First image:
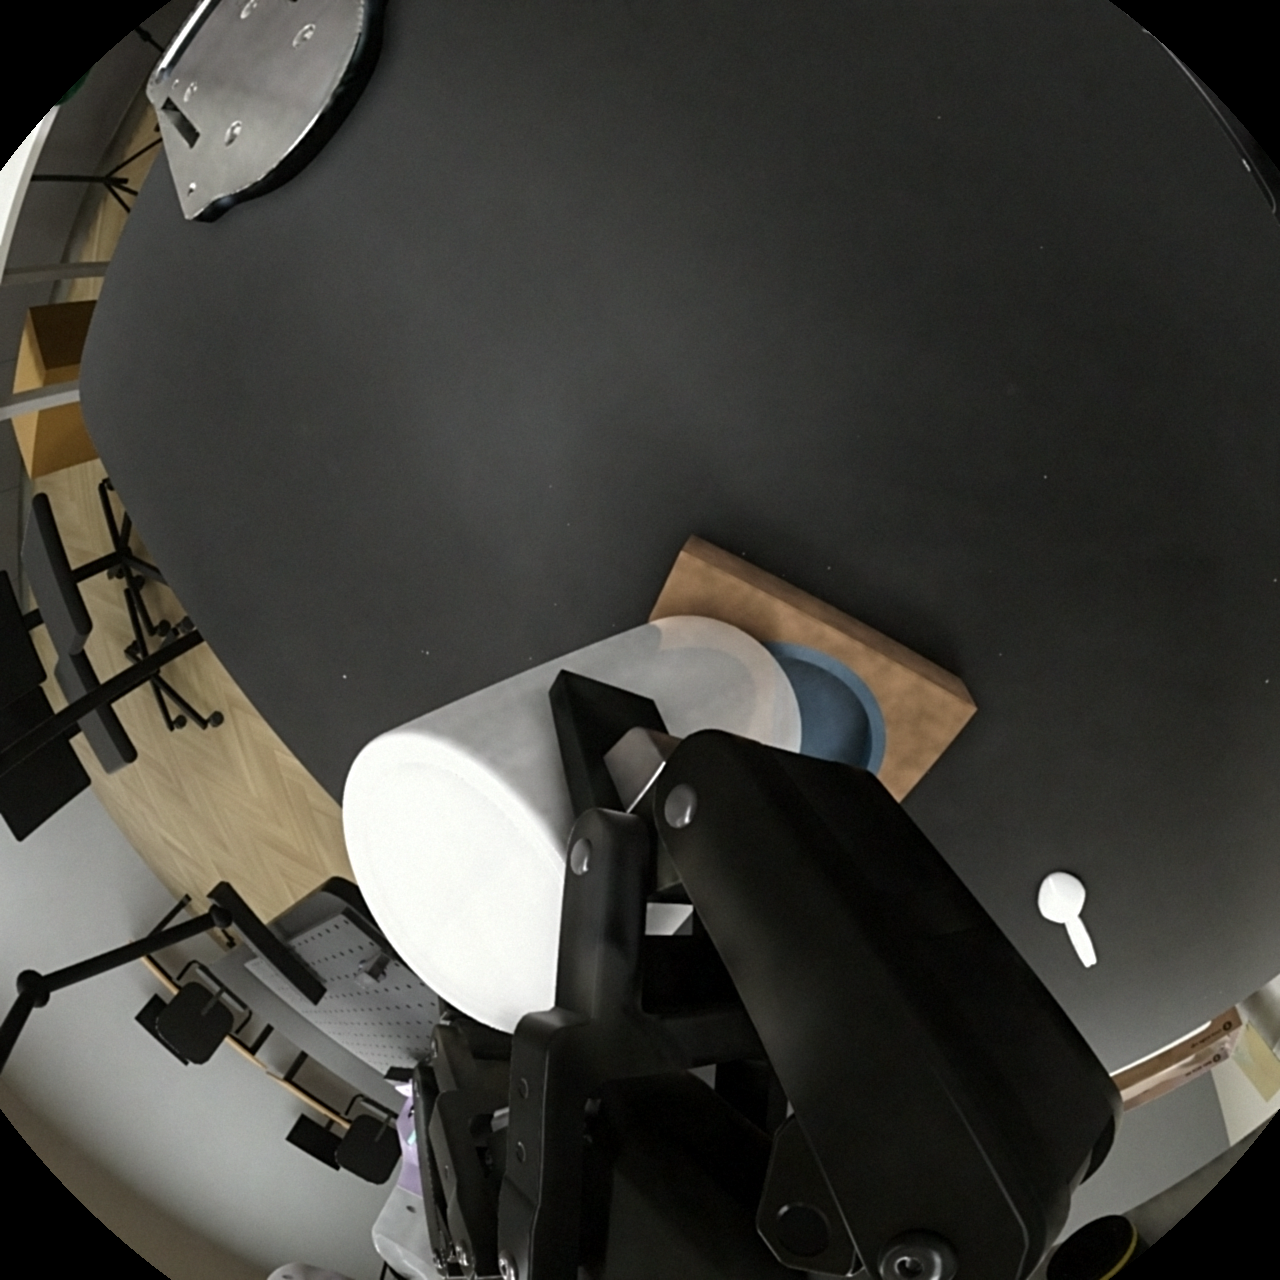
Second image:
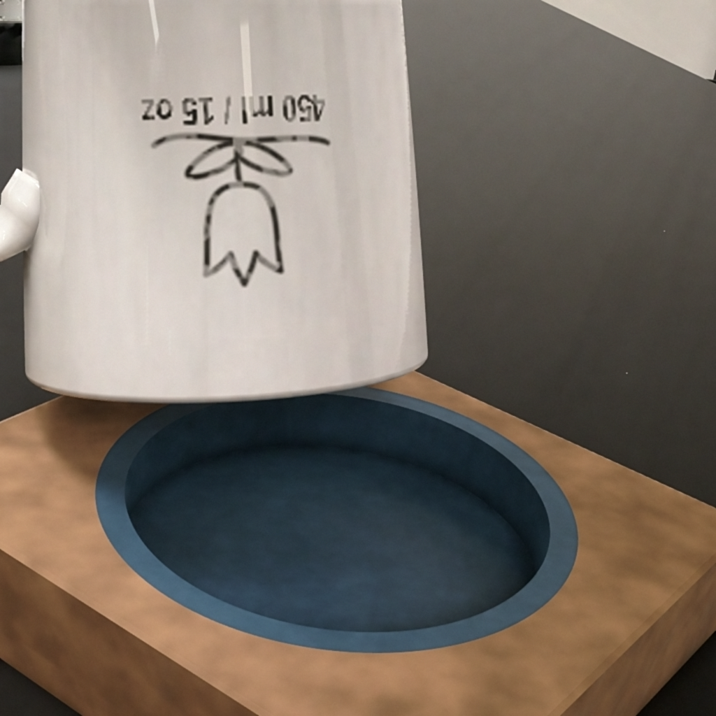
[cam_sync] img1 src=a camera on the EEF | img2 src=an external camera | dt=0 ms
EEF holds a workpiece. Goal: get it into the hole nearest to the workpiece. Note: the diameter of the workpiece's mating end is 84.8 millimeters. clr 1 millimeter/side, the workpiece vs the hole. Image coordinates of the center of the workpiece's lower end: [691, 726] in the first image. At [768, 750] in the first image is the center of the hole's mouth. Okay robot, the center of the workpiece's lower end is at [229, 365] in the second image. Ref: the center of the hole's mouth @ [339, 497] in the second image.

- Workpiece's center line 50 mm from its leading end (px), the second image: [218, 128]
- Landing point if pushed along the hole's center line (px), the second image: [223, 425]
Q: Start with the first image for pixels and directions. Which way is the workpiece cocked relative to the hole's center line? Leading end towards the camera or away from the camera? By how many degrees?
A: Away, 14.3°
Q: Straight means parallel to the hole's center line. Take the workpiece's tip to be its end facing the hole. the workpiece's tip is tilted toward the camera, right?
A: no
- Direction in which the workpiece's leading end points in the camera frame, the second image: [0.03, 0.98, 0.17]
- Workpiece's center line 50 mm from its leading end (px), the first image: [631, 772]
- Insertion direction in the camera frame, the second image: [-0.12, 0.88, 0.46]
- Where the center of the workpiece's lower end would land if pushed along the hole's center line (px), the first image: [697, 706]
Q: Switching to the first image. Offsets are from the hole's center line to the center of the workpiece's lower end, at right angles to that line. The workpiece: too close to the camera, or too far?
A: Too close
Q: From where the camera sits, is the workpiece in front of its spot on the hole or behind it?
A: in front
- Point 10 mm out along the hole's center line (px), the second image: [345, 455]
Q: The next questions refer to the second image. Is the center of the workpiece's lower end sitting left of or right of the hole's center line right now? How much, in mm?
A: Left, 26.0 mm
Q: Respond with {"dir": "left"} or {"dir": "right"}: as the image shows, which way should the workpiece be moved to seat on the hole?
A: {"dir": "right"}
